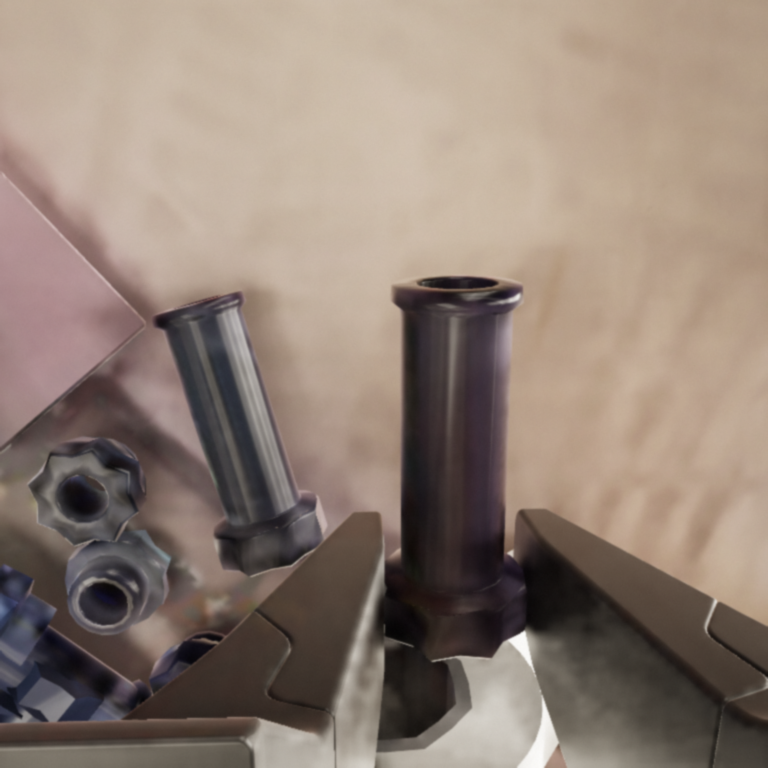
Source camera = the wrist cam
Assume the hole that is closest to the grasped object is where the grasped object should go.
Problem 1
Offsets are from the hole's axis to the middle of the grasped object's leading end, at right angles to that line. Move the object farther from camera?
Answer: No
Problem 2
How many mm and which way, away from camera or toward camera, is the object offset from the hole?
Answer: 2.4 mm away from the camera.
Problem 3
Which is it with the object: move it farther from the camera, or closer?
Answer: Move it closer to the camera, 2.4 mm.
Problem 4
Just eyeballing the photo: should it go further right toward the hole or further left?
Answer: It should go further left.
